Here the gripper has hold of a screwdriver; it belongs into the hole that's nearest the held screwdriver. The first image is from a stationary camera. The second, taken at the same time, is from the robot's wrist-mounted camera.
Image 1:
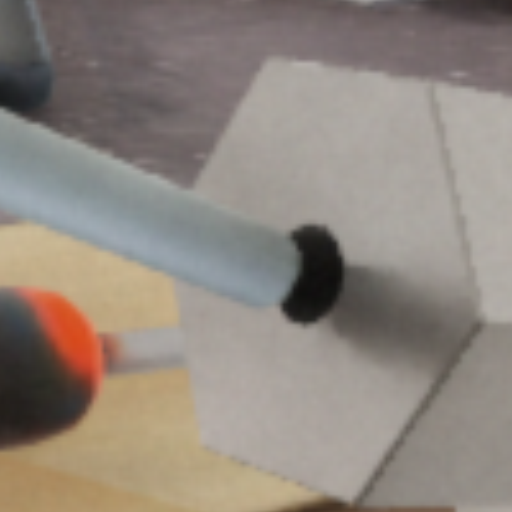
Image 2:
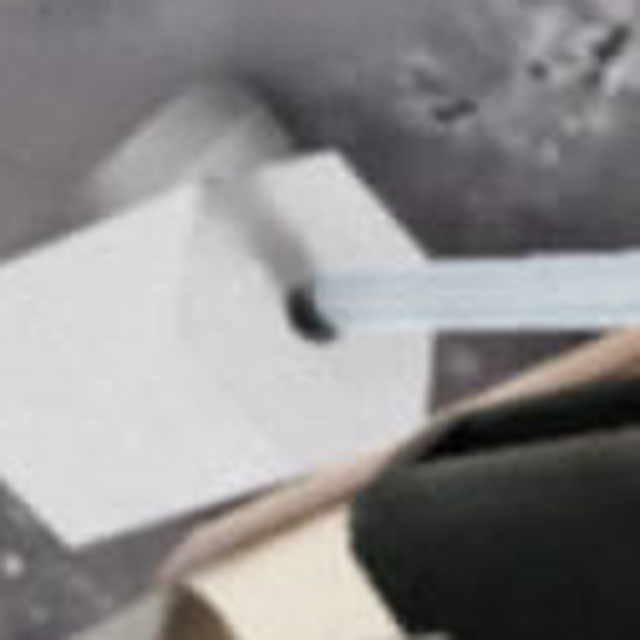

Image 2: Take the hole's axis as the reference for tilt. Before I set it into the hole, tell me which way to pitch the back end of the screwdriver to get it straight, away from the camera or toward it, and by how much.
Away from the camera by 11°
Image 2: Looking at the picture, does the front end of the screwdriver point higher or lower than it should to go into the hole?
higher
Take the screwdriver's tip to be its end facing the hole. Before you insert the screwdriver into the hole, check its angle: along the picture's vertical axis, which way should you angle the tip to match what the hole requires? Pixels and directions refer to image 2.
Down
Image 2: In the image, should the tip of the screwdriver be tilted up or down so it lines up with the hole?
down
